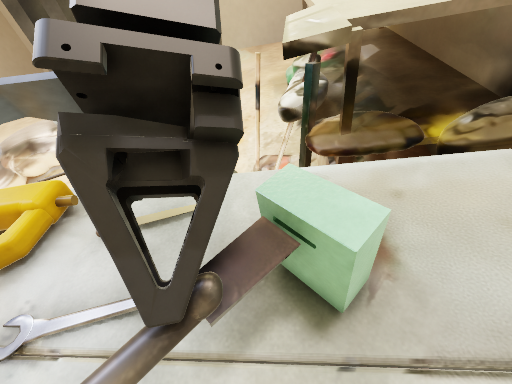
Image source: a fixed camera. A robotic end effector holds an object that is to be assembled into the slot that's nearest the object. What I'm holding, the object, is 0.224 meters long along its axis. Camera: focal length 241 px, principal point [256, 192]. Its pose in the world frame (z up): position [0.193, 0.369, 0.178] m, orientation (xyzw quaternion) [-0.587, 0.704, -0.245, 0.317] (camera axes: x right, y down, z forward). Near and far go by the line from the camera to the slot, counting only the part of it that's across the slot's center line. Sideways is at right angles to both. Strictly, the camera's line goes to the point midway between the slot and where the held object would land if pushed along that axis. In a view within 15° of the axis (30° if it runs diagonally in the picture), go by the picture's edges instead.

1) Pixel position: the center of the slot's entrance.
[292, 231]

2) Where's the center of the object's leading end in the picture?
[280, 229]

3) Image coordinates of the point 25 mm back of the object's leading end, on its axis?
[249, 258]

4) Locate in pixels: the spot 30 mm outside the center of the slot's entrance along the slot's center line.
[256, 266]

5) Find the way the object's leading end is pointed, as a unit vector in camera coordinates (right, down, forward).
[0.73, -0.58, 0.37]

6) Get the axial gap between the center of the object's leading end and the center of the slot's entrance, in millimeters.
5.6

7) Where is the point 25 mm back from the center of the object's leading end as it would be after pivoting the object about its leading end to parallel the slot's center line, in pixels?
[249, 258]

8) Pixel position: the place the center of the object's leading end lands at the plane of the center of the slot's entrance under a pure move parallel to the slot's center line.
[287, 223]

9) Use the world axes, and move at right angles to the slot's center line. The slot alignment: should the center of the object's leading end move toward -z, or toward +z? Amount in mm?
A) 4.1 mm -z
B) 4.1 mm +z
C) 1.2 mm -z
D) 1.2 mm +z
A

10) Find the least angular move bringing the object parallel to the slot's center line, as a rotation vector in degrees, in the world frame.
[2, 2, 2]

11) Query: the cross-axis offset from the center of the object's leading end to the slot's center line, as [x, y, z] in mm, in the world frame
[-3.4, -2.5, -4.1]

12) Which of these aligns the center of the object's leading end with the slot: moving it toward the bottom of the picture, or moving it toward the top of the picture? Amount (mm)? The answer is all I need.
5.7 mm down

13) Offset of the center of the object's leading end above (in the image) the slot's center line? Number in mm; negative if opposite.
5.7

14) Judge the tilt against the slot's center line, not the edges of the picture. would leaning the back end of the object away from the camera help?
no

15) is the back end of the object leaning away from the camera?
yes
